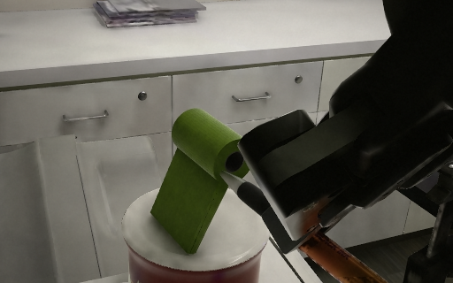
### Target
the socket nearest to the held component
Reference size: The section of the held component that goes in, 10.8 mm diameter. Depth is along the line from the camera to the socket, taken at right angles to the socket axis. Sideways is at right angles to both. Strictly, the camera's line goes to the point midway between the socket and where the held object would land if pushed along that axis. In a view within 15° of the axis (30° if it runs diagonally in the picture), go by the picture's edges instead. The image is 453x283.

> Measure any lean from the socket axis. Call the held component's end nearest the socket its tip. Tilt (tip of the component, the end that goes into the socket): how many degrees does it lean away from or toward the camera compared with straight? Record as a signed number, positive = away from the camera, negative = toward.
-4°
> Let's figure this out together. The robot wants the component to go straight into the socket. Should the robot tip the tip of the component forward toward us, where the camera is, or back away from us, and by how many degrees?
Back away from us, 4 degrees.
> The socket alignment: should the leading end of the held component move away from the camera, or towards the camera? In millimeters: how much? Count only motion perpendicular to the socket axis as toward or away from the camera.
away, 4.0 mm
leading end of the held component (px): (222, 172)
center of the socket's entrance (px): (234, 161)
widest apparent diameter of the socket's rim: 21 px
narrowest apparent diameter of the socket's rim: 15 px
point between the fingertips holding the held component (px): (289, 227)
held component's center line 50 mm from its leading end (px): (284, 220)
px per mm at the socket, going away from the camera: 1.3
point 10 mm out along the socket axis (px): (245, 169)
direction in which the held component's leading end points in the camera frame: [-0.60, -0.42, 0.69]
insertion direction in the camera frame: [-0.55, -0.40, 0.73]
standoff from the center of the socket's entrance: 1.7 mm
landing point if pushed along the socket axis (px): (220, 171)
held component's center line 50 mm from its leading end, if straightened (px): (280, 219)
